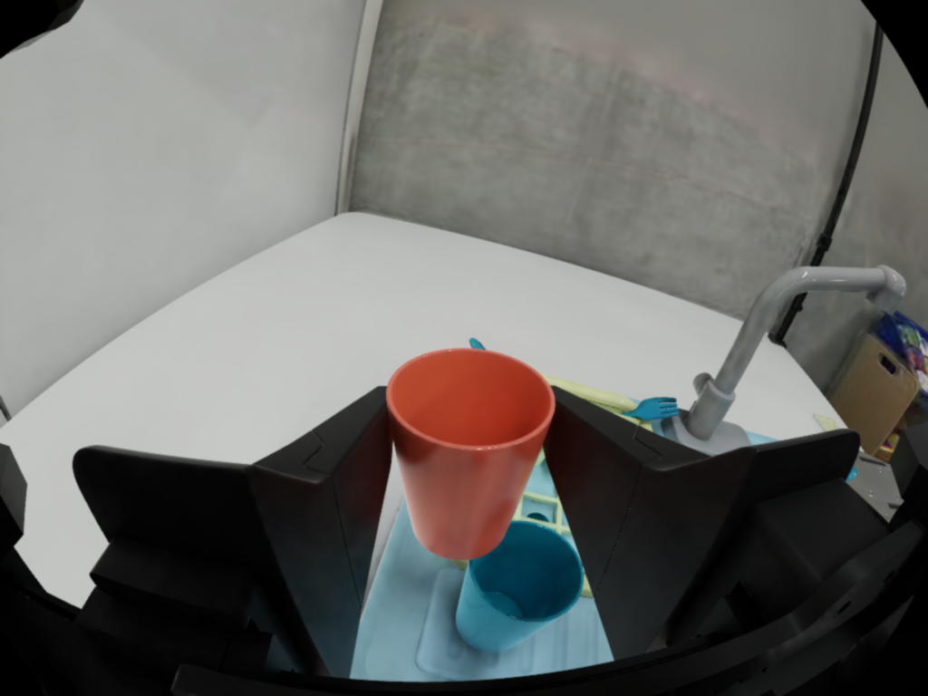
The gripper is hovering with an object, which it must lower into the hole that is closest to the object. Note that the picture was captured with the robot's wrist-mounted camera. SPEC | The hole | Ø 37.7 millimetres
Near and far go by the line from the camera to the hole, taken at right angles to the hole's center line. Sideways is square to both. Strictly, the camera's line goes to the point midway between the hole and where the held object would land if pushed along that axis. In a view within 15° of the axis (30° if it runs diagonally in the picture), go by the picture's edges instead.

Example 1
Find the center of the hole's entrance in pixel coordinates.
[528, 567]
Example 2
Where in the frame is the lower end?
[459, 521]
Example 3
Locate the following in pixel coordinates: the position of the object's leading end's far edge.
[478, 490]
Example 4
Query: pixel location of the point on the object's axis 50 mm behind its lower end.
[470, 400]
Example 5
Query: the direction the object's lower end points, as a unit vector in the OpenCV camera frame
[-0.06, 0.86, 0.50]
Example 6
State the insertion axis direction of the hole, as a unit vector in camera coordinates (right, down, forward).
[-0.19, 0.84, 0.51]
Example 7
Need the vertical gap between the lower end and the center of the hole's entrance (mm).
10.1 mm
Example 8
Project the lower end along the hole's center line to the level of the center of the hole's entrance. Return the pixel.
[453, 537]
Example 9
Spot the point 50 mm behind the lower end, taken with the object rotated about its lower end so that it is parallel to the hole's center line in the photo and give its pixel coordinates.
[497, 406]
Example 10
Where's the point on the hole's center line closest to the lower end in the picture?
[538, 553]
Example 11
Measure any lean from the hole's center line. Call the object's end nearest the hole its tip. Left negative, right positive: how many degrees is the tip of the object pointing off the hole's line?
8°
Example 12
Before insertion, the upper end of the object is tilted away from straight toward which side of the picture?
Left
